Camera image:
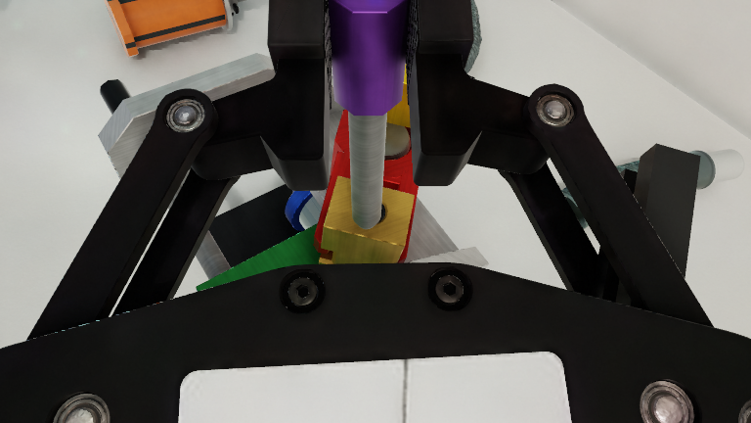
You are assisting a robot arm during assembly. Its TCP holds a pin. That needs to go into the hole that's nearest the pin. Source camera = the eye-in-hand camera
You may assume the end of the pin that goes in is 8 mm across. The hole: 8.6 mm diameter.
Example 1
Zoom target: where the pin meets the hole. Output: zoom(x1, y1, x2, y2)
zoom(300, 140, 450, 290)
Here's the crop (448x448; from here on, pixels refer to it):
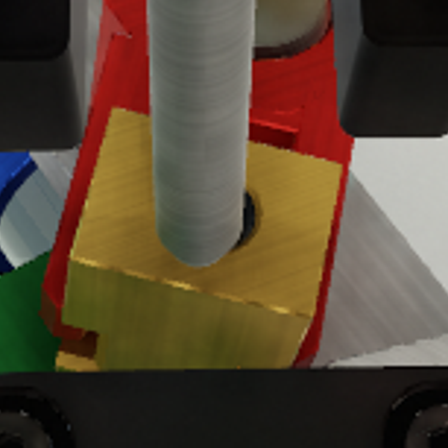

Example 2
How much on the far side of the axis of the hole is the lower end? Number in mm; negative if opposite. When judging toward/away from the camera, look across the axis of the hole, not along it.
-6.2

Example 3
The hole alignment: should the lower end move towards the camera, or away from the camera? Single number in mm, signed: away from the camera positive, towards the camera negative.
6.2
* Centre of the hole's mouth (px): (210, 210)
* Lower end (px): (198, 244)
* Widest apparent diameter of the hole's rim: 90 px
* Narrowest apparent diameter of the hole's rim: 77 px
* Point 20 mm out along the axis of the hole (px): (242, 96)
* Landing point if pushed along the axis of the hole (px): (193, 262)
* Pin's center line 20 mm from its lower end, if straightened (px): (230, 129)
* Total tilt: 7 degrees
